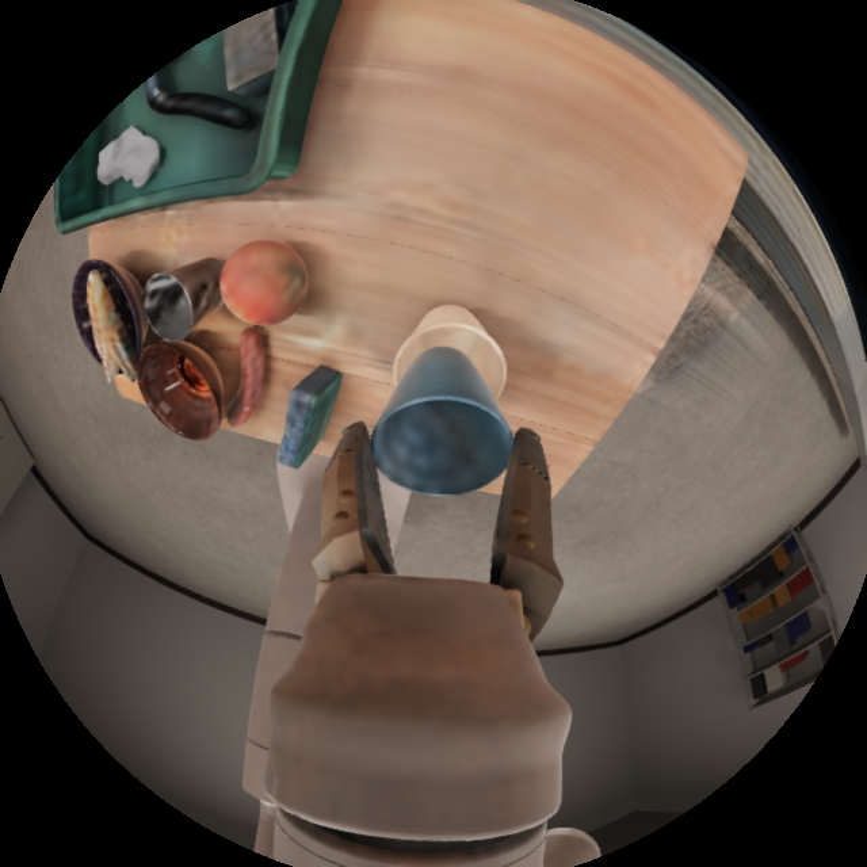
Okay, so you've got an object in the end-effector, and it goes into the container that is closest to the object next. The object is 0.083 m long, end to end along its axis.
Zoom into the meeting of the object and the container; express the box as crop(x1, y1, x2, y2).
crop(320, 250, 550, 480)
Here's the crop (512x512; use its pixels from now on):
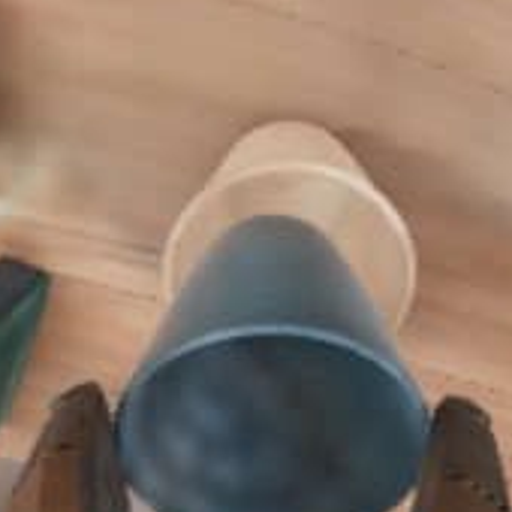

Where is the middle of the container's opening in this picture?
(289, 283)

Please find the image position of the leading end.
(273, 274)

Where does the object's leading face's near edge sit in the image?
(272, 211)

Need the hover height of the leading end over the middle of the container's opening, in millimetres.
3.0 mm

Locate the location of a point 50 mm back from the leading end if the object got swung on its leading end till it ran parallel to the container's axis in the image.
(271, 363)

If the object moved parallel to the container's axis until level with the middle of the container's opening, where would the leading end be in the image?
(273, 270)

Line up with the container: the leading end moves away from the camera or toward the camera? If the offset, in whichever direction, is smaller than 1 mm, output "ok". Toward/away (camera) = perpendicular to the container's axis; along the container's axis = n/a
away

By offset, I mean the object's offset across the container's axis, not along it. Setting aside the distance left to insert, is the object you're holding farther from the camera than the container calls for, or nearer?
Nearer

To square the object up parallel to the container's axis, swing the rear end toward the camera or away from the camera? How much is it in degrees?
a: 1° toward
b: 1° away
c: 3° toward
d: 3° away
c

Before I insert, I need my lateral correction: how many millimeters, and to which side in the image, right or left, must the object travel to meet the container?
5.5 mm, right
